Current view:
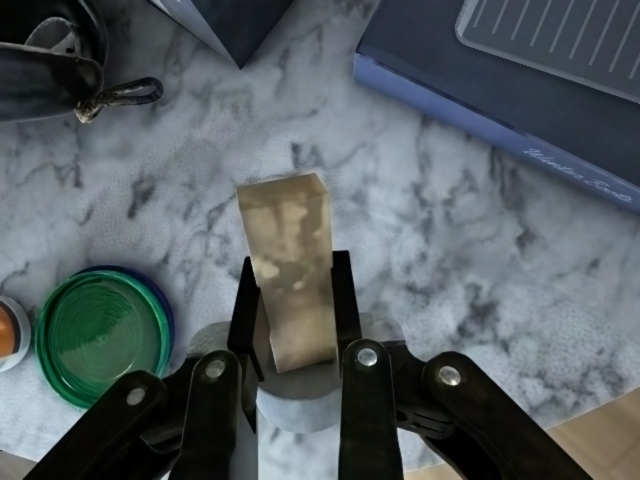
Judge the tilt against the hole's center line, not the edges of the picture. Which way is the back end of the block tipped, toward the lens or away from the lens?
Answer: Toward the lens
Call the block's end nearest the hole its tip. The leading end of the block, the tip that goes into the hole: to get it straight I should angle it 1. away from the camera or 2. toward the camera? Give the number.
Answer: 2
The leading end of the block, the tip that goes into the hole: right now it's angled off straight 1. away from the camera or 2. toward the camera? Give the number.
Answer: 1
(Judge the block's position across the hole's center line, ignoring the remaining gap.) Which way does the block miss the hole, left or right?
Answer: right
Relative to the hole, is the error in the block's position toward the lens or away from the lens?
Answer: Toward the lens
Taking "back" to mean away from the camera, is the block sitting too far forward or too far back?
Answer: too far forward
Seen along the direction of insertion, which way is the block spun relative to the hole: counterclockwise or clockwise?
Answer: It's spun counterclockwise.
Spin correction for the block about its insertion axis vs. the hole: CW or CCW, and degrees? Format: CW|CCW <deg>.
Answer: CW 18.9
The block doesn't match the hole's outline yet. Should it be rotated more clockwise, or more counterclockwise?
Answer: It should be rotated more clockwise.
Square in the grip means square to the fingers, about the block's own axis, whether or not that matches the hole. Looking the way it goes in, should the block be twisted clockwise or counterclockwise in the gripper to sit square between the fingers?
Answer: It should be twisted clockwise in the gripper.
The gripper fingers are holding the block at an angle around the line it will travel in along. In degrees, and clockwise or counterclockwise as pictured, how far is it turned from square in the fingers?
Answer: 14.0 degrees, counterclockwise
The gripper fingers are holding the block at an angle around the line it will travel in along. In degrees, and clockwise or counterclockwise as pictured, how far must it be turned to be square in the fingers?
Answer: 14.0 degrees, clockwise
